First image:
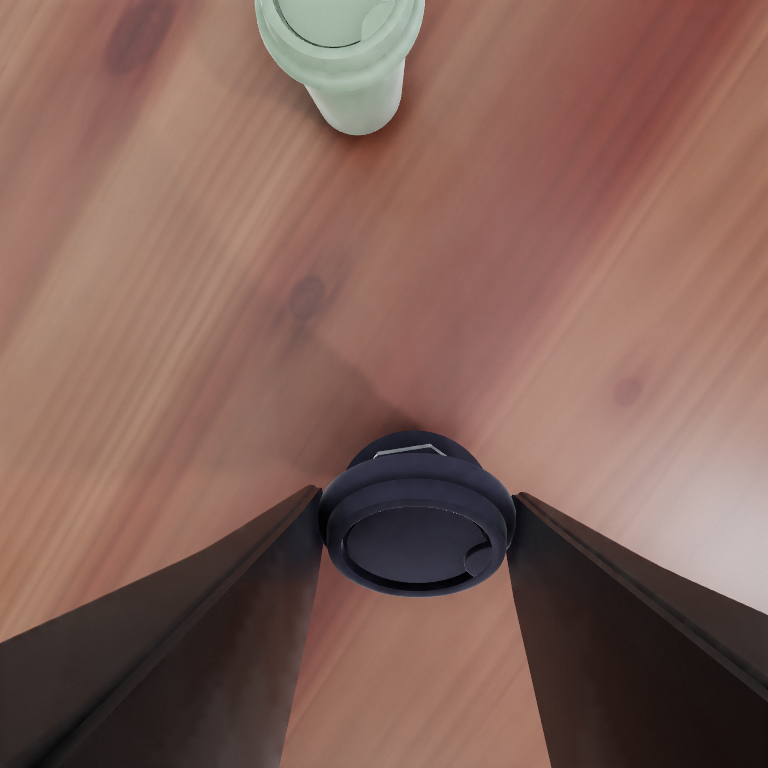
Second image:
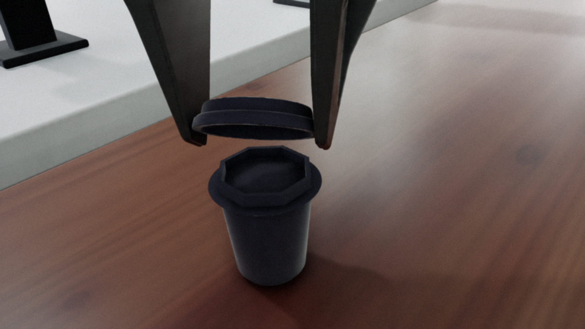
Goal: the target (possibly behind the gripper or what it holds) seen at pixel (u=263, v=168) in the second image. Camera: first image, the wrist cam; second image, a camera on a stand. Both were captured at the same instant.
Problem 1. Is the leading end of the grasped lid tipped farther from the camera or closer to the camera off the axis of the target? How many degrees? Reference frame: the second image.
closer, 35 deg
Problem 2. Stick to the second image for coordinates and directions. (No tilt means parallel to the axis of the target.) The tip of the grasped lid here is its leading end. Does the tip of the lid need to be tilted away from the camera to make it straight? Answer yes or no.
yes
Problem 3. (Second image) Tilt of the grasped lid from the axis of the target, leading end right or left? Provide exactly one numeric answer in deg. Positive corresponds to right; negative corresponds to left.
-7
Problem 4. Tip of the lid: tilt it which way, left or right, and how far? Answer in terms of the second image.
7° to the right
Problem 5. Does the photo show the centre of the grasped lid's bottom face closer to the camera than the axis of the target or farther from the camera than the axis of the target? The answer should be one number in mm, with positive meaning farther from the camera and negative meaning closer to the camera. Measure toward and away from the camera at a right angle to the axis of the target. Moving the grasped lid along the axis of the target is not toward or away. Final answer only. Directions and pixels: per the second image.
-4
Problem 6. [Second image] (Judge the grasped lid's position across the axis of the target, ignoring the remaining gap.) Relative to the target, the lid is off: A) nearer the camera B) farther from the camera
A
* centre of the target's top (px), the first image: (415, 515)
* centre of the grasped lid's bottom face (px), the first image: (415, 519)
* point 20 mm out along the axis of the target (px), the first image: (415, 553)
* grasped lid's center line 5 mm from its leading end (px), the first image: (415, 543)
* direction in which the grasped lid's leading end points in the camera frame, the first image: [0.04, -0.63, 0.78]
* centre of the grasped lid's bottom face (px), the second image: (256, 133)
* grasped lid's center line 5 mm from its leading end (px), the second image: (257, 115)
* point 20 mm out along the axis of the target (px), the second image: (258, 109)
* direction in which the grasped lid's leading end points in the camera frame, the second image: [-0.04, 1.00, -0.06]
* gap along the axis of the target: 15 mm
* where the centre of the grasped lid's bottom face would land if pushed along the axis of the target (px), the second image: (260, 176)
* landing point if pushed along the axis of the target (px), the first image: (415, 495)
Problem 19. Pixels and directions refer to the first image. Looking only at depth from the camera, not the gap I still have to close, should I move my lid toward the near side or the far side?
Toward the far side.
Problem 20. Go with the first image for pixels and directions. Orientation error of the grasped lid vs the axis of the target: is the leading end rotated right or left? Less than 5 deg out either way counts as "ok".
ok
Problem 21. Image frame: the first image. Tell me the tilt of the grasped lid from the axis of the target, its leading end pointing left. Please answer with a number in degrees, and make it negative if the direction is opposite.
1
